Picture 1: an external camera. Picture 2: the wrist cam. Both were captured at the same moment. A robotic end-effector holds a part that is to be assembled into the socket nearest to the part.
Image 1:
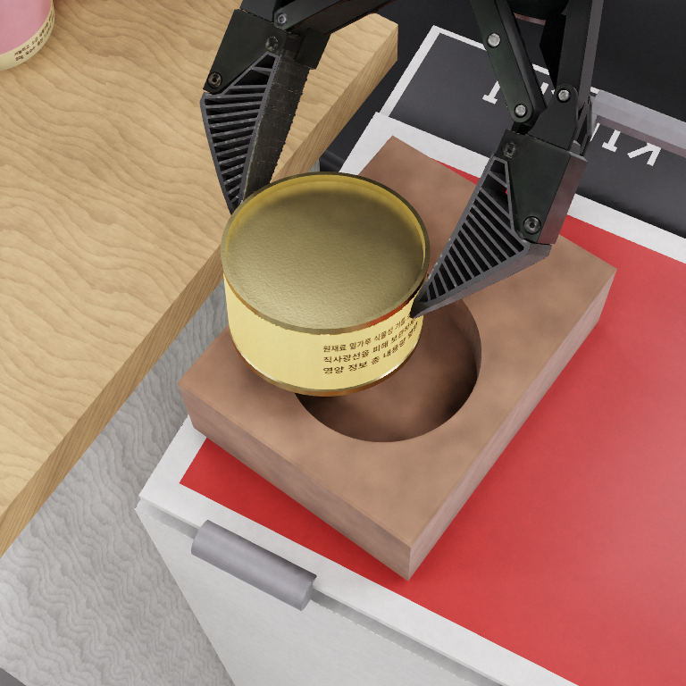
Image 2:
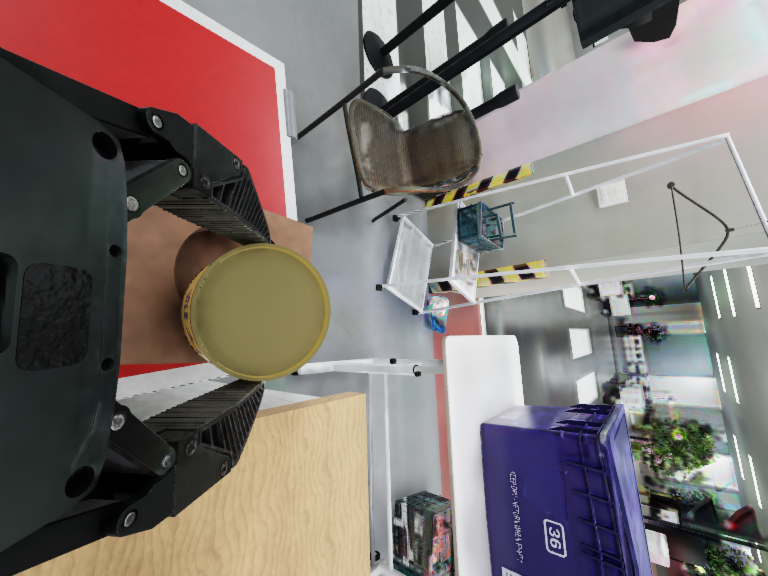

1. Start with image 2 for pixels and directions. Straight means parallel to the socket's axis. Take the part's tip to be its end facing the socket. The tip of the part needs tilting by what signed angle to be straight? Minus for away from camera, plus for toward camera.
+12°
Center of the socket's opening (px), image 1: [382, 349]
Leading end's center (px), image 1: [325, 316]
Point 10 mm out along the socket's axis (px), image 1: [382, 338]
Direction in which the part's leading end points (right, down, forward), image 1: [-0.01, 0.60, 0.80]
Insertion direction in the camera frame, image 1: [0.03, 0.43, 0.90]
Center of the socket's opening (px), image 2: [239, 276]
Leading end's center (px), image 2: [249, 311]
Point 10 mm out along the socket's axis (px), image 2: [247, 274]
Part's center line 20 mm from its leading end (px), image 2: [258, 311]
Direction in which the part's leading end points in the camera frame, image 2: [-0.63, 0.07, 0.78]
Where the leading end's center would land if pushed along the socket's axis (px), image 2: [243, 312]
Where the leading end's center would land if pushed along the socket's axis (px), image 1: [326, 325]
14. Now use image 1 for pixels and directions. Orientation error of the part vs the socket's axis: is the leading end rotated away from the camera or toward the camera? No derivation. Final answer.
Toward
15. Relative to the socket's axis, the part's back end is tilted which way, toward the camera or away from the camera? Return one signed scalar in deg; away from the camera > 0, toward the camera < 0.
11
